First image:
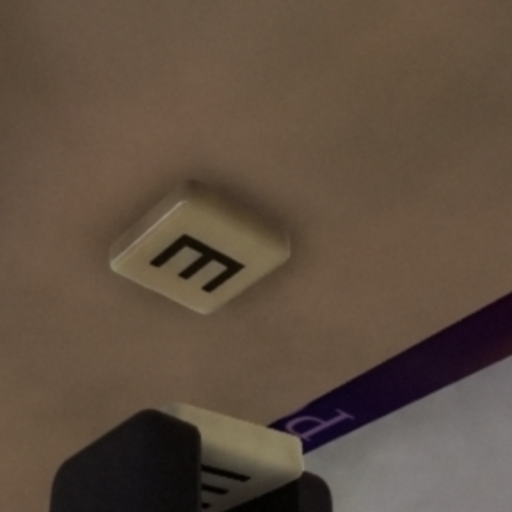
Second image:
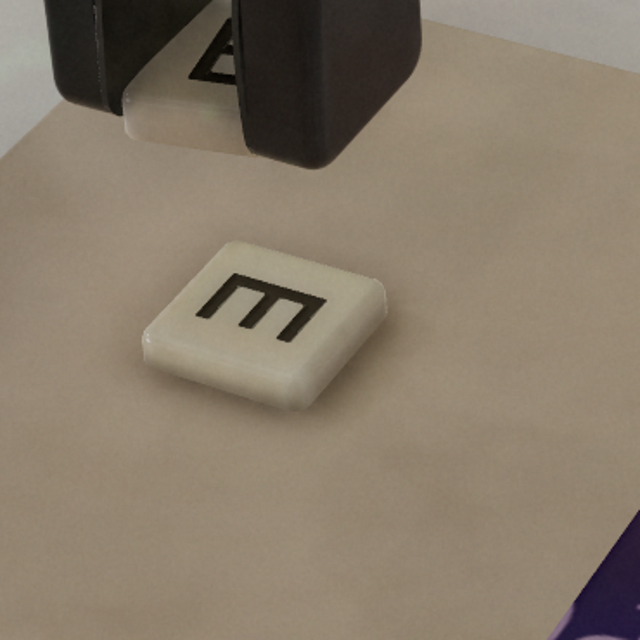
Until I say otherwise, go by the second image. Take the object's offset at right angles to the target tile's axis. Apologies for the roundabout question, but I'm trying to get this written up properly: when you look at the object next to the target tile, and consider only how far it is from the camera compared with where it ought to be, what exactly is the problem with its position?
It's too close to the camera
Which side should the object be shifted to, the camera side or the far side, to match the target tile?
The far side, 3.4 mm.
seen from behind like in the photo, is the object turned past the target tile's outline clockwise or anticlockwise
anticlockwise
